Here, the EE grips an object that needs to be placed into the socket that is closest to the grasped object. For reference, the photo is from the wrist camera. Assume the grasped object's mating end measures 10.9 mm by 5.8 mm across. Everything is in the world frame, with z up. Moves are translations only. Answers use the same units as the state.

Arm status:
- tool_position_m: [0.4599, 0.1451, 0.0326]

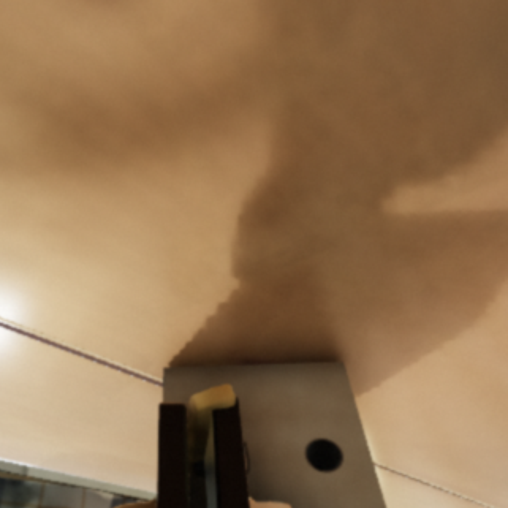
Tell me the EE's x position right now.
0.4599
